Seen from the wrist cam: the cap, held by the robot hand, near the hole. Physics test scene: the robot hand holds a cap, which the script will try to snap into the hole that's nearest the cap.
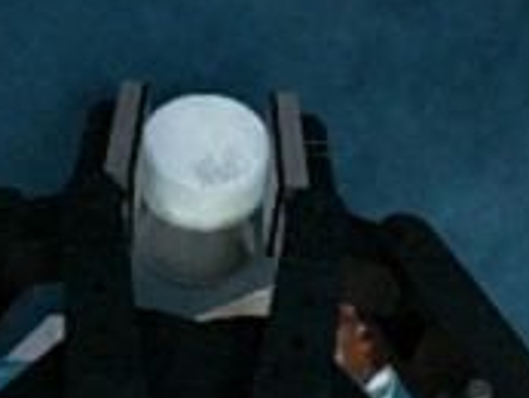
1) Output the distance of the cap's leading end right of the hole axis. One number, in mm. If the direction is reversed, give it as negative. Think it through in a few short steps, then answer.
Leading end at (202, 182), hole at (196, 236)
Gap along the axis ≈ 21.9 mm
Pushed straight in, it lands at (196, 237)
Its miss has a component of 0.2 px right
Scale that way ≈ 3.73 px/mm
Offset = 0.2 / 3.73 = 0.1 mm
Answer: 0.1
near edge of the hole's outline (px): (191, 284)
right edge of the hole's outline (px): (255, 242)
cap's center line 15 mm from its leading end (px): (205, 141)
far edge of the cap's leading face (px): (207, 136)
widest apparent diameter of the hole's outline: 117 px
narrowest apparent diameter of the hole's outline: 91 px
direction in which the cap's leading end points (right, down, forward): [-0.01, 0.70, 0.71]
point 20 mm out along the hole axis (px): (201, 186)
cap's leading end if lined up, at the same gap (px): (202, 181)
